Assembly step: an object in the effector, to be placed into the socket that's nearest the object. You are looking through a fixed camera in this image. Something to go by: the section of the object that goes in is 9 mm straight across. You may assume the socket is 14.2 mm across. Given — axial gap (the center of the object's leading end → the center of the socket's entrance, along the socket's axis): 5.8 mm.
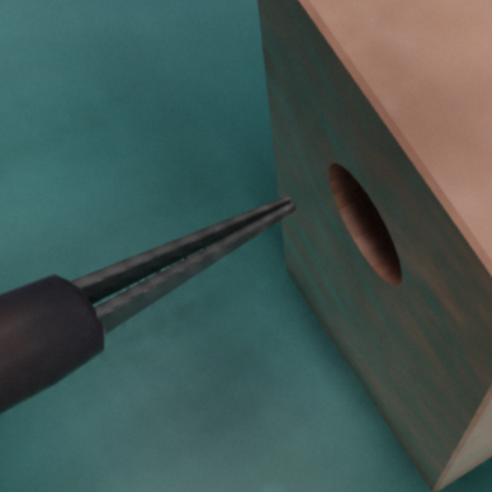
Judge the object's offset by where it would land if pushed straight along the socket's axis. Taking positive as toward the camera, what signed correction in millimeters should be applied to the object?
-1.2 mm

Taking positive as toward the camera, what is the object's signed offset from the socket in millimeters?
+1.2 mm

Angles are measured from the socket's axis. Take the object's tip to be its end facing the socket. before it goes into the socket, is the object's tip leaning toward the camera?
no

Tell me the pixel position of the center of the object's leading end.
x=292, y=202

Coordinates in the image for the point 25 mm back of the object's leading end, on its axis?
x=57, y=324

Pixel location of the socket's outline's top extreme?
x=331, y=163

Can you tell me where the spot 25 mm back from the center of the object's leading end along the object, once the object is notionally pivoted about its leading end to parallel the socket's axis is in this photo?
x=54, y=323

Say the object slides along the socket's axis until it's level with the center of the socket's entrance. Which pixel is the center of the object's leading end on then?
x=342, y=177

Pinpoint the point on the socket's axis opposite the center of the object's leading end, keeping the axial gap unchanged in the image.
x=316, y=251
